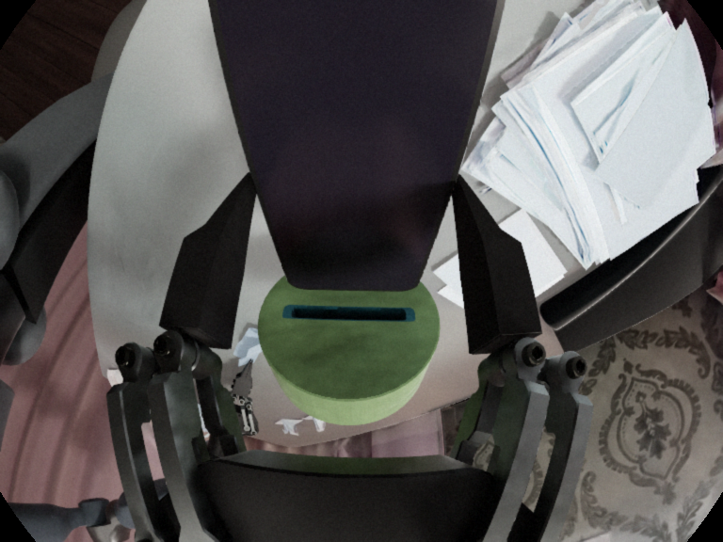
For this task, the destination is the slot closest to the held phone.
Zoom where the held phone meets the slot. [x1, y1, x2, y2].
[150, 0, 600, 450]
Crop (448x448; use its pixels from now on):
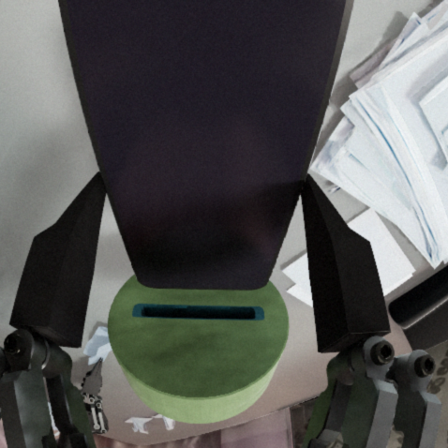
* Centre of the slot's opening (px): (197, 312)
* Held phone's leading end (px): (202, 284)
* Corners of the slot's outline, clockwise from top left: (142, 304), (254, 307), (255, 319), (140, 316)
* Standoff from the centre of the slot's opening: 25.2 mm
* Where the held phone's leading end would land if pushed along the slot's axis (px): (202, 312)
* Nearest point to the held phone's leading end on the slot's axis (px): (197, 284)
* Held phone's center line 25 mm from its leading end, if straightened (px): (202, 248)

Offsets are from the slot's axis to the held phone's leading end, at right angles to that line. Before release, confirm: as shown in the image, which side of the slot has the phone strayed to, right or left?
Right

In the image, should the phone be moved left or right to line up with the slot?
Left

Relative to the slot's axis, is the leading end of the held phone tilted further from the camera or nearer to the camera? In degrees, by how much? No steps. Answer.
Further, 14°

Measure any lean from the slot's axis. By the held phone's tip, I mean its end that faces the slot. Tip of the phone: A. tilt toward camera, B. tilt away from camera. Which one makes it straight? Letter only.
A
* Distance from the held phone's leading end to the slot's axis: 2.9 mm
